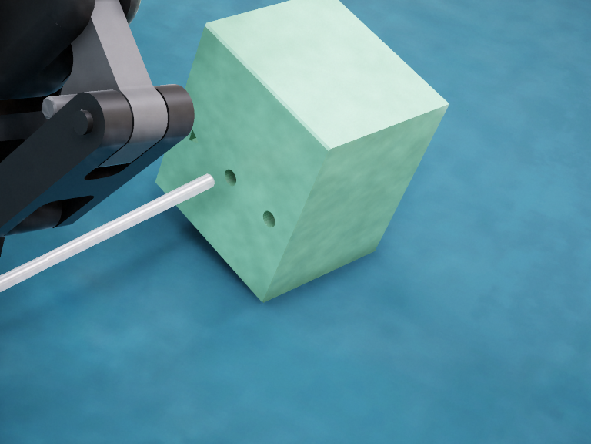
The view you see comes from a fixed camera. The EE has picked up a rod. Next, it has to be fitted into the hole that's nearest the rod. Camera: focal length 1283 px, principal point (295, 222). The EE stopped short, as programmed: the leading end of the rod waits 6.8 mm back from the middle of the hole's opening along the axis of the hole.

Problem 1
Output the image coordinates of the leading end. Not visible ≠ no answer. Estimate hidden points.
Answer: (210, 179)
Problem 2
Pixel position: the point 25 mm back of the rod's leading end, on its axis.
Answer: (144, 212)
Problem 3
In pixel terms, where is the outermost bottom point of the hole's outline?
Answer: (233, 185)
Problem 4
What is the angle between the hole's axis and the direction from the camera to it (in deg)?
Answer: 53.3
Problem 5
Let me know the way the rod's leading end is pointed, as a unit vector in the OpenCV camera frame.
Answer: [0.74, -0.40, 0.54]
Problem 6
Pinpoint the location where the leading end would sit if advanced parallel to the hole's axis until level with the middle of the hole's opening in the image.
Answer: (228, 173)
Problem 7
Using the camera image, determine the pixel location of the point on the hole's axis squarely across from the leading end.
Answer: (213, 183)
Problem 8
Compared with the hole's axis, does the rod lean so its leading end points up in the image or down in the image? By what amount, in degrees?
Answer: 5.2° up
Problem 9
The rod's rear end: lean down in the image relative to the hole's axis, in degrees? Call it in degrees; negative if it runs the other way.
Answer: 5.2
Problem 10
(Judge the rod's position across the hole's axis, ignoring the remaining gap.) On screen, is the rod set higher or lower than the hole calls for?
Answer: higher
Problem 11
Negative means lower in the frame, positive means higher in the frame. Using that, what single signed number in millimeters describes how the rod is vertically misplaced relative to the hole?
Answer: +1.5 mm
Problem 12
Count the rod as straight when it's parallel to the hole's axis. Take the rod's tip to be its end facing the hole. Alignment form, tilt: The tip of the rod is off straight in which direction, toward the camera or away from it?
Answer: The tip is off straight by 5.8° toward the camera.
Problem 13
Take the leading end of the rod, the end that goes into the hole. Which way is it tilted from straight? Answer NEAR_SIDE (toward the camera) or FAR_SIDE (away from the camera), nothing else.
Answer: NEAR_SIDE
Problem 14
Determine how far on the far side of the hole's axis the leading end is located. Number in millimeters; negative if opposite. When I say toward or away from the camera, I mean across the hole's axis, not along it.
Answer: 0.4
